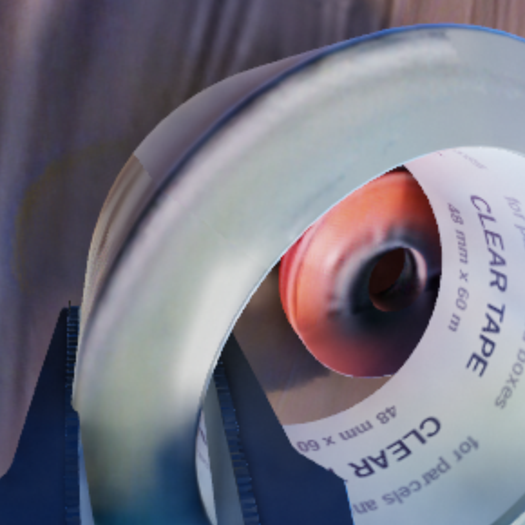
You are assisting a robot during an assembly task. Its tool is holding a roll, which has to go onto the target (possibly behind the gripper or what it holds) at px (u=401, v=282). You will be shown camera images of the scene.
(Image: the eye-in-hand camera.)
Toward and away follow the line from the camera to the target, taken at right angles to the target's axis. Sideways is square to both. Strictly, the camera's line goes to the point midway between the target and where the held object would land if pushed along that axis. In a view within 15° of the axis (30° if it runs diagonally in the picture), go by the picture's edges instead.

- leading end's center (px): (312, 289)
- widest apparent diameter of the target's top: 223 px
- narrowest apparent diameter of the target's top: 172 px
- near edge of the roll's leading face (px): (136, 145)
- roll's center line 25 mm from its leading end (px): (353, 324)
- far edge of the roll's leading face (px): (432, 392)
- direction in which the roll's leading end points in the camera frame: [-0.13, -0.23, 0.97]
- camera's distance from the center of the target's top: 16.3 cm
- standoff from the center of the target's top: 8.8 mm
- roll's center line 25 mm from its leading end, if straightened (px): (352, 335)
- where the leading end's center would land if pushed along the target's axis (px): (301, 276)
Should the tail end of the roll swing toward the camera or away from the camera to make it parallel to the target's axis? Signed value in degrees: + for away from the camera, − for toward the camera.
4
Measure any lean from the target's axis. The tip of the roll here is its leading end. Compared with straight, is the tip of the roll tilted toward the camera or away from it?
The tip is tilted 4° away from the camera.
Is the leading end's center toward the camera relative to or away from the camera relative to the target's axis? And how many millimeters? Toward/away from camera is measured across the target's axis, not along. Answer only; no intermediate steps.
toward, 27.7 mm
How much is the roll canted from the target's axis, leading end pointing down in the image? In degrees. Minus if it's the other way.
4
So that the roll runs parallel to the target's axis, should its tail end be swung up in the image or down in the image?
down
